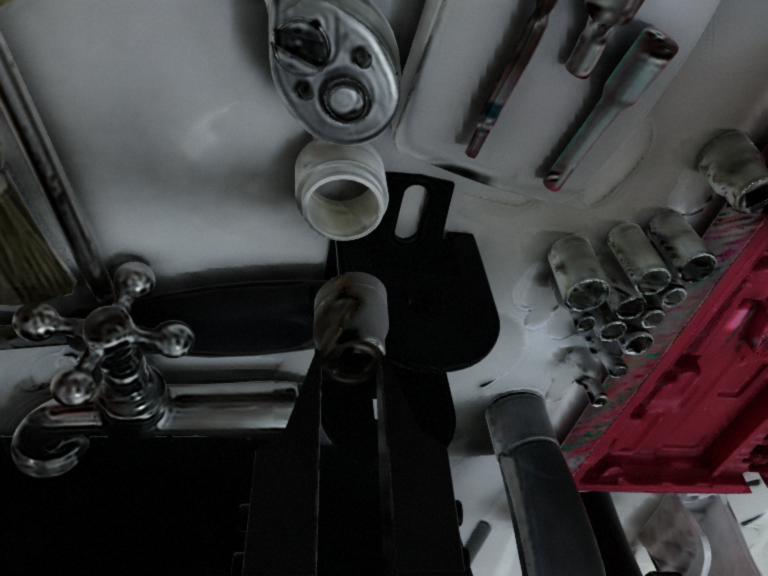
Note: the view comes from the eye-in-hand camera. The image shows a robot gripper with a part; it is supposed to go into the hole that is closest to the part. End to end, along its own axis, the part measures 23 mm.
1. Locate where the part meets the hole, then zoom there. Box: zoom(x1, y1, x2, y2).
zoom(230, 130, 530, 430)
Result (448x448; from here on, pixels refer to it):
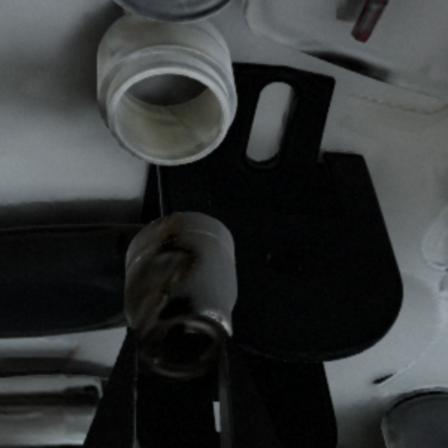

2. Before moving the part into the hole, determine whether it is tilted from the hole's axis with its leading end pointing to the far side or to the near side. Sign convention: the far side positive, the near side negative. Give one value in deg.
2
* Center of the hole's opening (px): [168, 119]
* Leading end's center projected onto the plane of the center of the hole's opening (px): [168, 158]
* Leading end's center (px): [179, 251]

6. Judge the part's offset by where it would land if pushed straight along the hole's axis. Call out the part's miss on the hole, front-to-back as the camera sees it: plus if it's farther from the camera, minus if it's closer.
+9.5 mm
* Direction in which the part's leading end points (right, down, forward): [-0.05, -0.65, 0.76]
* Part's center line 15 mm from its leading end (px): [180, 310]
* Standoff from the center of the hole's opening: 27.6 mm
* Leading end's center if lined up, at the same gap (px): [180, 211]
